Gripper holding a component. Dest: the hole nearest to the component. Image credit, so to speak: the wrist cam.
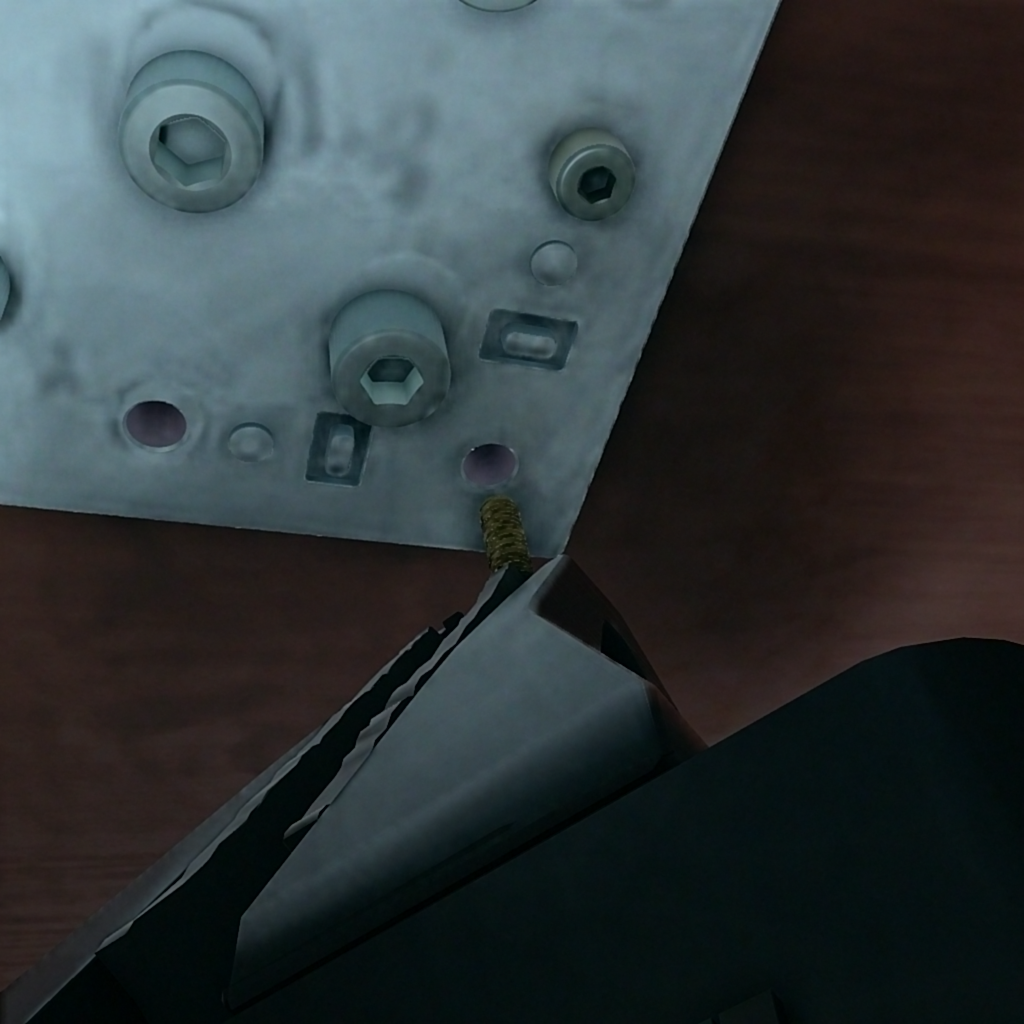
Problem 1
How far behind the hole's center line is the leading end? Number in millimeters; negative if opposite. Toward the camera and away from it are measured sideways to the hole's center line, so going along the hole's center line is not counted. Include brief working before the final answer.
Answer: Leading end at (497, 505), hole at (489, 466)
Gap along the axis ≈ 3.0 mm
Pushed straight in, it lands at (494, 490)
Its miss has a component of 24.7 px away from the viewer
Scale that way ≈ 6.22 px/mm
Offset = 24.7 / 6.22 = 4.0 mm
Answer: 4.0
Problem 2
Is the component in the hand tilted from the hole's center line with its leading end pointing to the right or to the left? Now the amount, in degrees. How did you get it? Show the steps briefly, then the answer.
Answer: Leading end at (497, 505)
10 mm back along its center line: (509, 560)
If it were straight, that would be at (510, 561)
The difference has a component of 0.6 px to the left
At about 8.6 px/mm, that's 0.6 / 8.6 = 0.1 mm
Its back end leans asin(0.1 / 10) = 1° that way, so its leading end points to the right
Answer: Right, 1°
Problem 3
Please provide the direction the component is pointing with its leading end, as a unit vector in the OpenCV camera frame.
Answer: [-0.15, -0.63, 0.76]
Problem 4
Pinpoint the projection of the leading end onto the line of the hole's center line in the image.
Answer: (493, 481)
